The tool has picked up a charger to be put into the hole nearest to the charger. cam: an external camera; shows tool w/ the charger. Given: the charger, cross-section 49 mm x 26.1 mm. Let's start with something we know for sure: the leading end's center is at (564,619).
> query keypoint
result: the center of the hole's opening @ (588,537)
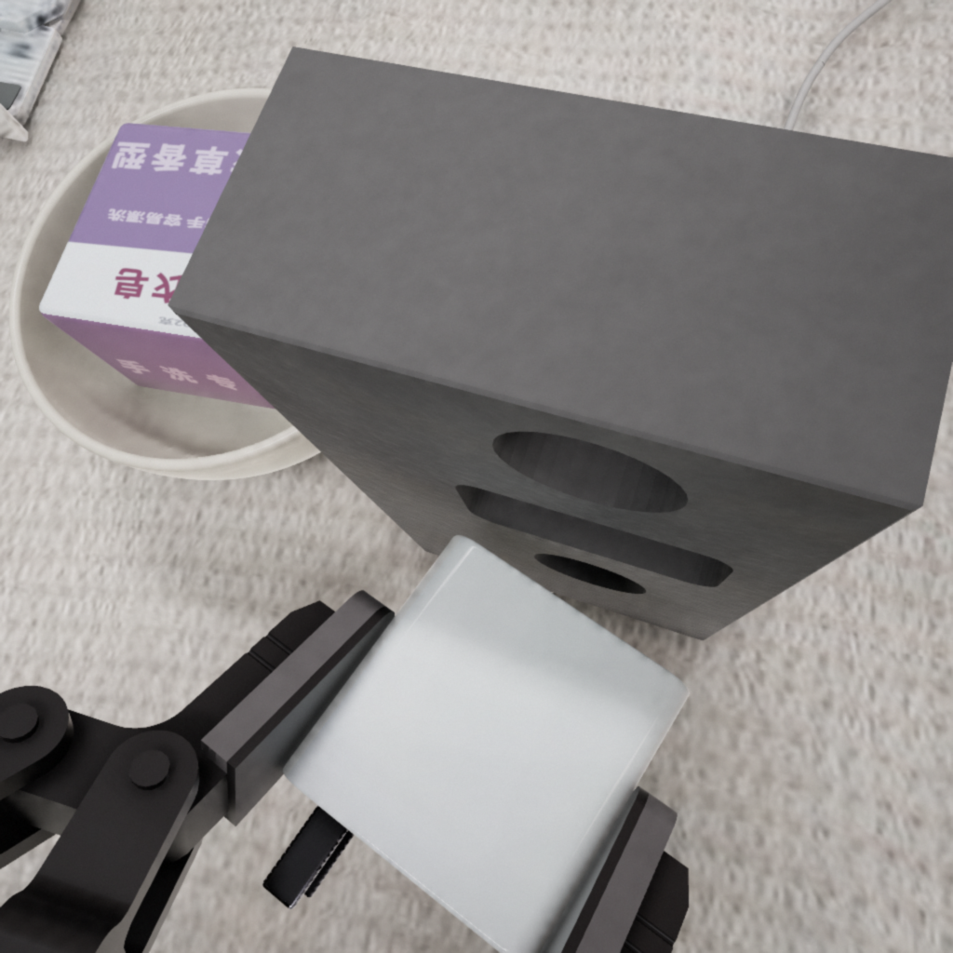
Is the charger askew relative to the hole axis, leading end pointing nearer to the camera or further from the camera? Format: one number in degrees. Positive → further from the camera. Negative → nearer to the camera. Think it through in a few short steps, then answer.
If it were straight, the charger would be seen about 85° from end-on
It's seen about 78° from end-on
Its tail end leans 85 - 78 = 7° nearer to the camera, so its leading end points further from the camera
Answer: 7
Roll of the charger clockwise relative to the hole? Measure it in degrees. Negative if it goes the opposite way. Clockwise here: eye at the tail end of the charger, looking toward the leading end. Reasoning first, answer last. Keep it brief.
Across its leading end, its midline runs from (457,546) to (680,697)
Matched to the hole, that would run from (457,549) to (682,696)
So it's rolled about 4° clockwise
Answer: 4
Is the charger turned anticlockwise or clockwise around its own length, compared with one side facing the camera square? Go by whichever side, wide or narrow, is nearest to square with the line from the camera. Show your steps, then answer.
Across its leading end, its midline runs from (457,546) to (680,697)
Square to the camera, that would run from (456,545) to (678,697)
So it's rolled about 2° anticlockwise
Answer: anticlockwise
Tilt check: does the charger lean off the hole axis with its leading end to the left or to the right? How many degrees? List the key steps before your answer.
Leading end at (564,619)
50 mm back along its center line: (402,864)
If it were straight, that would be at (476,900)
The difference has a component of 80.2 px to the left
At about 5.97 px/mm, that's 80.2 / 5.97 = 13.4 mm
Its tail end leans asin(13.4 / 50) = 16° that way, so its leading end points to the right
Answer: 16° right
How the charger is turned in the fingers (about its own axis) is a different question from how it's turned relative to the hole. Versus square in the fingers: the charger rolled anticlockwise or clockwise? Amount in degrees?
2° clockwise
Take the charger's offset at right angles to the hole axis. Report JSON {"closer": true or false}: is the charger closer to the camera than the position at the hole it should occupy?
{"closer": false}
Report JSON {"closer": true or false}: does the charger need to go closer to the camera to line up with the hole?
{"closer": true}
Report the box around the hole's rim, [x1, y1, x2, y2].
[449, 479, 739, 590]
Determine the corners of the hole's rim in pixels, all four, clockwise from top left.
(449,479), (739,565), (713,590), (472,516)
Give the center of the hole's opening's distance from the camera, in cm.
14.3 cm
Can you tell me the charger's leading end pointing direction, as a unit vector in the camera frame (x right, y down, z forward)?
[0.57, -0.77, 0.29]
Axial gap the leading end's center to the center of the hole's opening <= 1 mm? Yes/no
no
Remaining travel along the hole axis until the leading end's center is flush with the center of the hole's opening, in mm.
15.1 mm
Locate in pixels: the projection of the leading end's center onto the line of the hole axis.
(564,616)
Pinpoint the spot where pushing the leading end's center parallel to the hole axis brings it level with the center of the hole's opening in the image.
(587,542)
